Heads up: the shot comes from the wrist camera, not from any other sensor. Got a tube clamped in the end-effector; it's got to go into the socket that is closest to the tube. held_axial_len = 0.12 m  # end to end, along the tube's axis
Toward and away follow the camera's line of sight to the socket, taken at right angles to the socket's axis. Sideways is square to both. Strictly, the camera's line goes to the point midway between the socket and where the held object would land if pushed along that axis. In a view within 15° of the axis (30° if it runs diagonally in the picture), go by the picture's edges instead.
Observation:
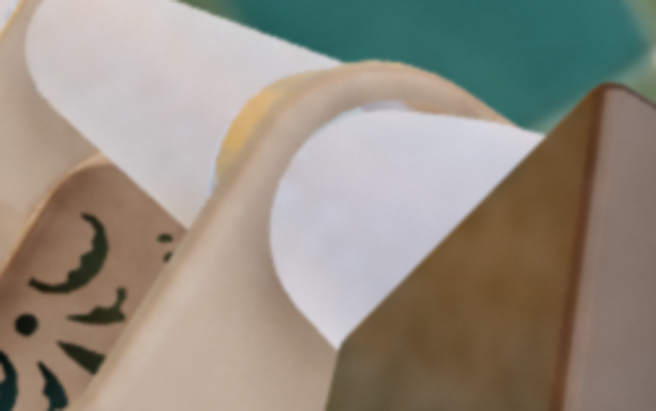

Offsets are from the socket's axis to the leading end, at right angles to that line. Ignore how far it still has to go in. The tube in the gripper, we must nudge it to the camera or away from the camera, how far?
Away from the camera, 1.8 mm.
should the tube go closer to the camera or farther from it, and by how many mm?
farther from the camera, 1.8 mm
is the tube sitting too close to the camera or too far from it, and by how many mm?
too close to the camera, 1.8 mm
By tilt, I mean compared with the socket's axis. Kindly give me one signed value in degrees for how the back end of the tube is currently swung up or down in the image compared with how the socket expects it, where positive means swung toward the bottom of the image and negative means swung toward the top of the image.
-2°
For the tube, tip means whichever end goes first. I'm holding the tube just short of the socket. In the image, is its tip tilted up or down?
Down
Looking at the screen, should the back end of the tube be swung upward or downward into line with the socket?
downward
